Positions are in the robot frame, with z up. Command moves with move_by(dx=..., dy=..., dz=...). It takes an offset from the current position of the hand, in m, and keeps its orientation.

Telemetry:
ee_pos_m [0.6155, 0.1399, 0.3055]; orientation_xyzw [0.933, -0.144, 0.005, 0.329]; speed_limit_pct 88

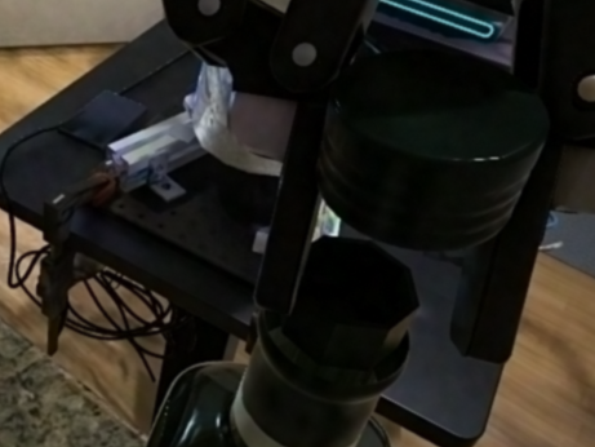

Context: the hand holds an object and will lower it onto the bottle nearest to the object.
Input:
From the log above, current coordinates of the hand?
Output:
[0.6155, 0.1399, 0.3055]
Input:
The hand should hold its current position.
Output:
move_by(dx=0.0000, dy=0.0000, dz=0.0000)
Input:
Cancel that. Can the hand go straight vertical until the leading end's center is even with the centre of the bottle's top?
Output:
move_by(dx=0.0000, dy=0.0000, dz=-0.0284)
